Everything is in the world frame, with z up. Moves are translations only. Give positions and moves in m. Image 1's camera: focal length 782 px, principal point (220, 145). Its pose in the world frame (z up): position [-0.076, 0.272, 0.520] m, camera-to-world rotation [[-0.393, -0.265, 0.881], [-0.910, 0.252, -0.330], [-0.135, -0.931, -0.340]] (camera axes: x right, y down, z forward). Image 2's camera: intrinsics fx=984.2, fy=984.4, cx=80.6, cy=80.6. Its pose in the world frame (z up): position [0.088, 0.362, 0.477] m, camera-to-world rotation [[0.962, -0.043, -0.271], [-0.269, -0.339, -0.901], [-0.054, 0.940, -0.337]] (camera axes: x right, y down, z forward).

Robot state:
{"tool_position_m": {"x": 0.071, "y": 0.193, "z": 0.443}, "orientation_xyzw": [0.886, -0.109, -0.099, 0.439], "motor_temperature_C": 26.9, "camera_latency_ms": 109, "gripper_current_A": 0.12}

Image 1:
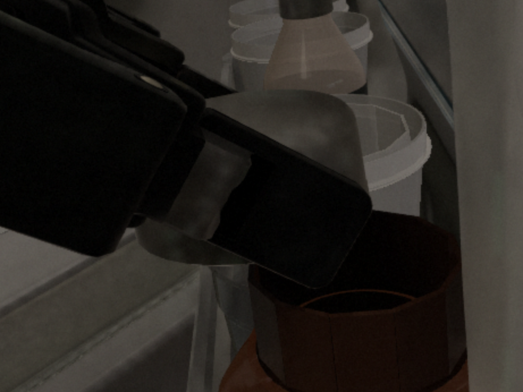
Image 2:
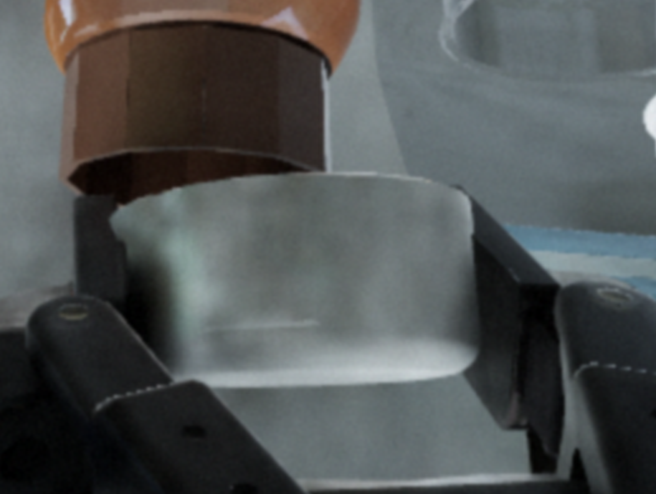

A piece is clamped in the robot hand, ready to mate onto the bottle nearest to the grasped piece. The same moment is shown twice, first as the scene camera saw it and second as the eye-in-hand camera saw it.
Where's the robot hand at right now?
{"x": 0.071, "y": 0.193, "z": 0.443}
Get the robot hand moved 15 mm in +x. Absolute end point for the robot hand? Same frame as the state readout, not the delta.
{"x": 0.086, "y": 0.193, "z": 0.443}
